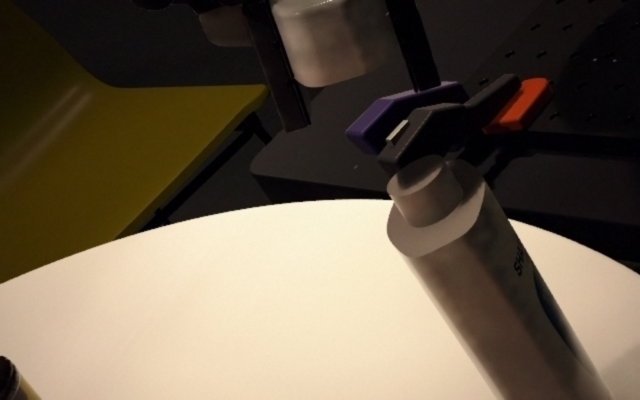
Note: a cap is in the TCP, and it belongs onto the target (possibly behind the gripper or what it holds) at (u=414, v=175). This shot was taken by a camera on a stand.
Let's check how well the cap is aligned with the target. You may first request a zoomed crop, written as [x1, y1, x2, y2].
[270, 0, 550, 280]
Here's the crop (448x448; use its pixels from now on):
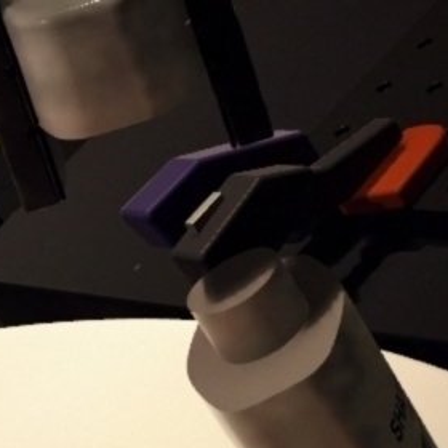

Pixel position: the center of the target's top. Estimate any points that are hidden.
(231, 280)

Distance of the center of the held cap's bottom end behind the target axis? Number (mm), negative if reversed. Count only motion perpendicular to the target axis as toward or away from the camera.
0

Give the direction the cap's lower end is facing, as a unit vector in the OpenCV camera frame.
[0.31, 0.86, 0.40]

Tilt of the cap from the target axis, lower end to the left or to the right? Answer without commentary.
left

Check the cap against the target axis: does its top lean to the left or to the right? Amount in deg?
14 deg right

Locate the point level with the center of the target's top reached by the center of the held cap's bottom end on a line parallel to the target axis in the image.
(242, 272)

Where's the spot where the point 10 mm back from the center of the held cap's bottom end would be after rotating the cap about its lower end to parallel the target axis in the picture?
(89, 33)

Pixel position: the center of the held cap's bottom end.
(119, 81)

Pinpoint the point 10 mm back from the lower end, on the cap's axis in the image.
(101, 27)

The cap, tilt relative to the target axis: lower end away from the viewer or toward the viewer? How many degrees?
1 deg toward

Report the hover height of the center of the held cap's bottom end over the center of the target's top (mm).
42
